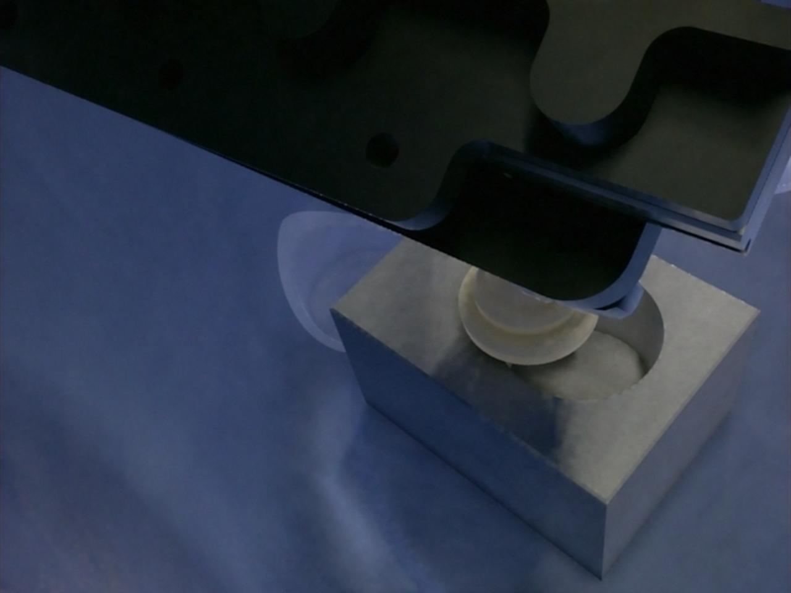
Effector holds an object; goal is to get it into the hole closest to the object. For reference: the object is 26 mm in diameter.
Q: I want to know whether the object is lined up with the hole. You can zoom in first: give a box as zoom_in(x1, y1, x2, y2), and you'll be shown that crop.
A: zoom_in(340, 120, 720, 500)
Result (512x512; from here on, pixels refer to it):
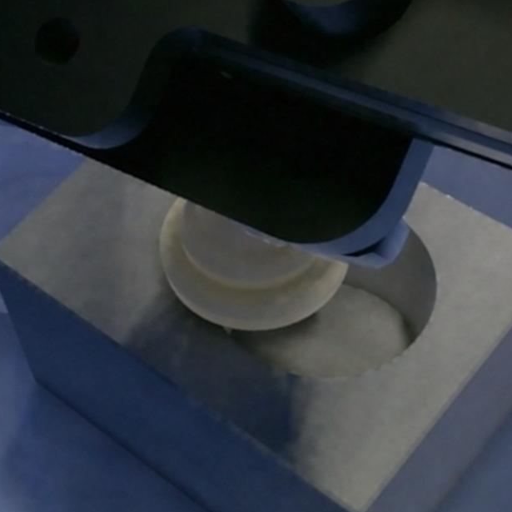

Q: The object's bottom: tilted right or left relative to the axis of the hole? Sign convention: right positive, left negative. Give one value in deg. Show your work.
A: Bottom at [255, 251]
10 mm back along its center line: [251, 209]
If it were straight, that would be at [252, 208]
The difference has a component of 0.4 px left
At about 7.63 px/mm, that's 0.4 / 7.63 = 0.1 mm
Its top leans asin(0.1 / 10) = 1° that way, so its bottom points right
Answer: 1

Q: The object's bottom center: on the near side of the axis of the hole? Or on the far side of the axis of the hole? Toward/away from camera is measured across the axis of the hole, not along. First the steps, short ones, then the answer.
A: Bottom at [255, 251], hole at [321, 280]
Gap along the axis ≈ 3.6 mm
Pushed straight in, it lands at [256, 266]
Its miss has a component of 15.9 px to the far side
Scale that way ≈ 5.9 px/mm
Offset = 15.9 / 5.9 = 2.7 mm
Answer: far side

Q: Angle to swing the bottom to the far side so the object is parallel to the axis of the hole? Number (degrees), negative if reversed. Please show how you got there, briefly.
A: If it were straight, the object would be seen about 35° from end-on
It's seen about 34° from end-on
Its top leans 35 - 34 = 1° to the near side, so its bottom points to the far side
Answer: -1
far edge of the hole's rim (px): [316, 193]
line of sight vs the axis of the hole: 34 degrees
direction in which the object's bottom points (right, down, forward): [0.17, 0.57, 0.80]
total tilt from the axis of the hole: 1 degree
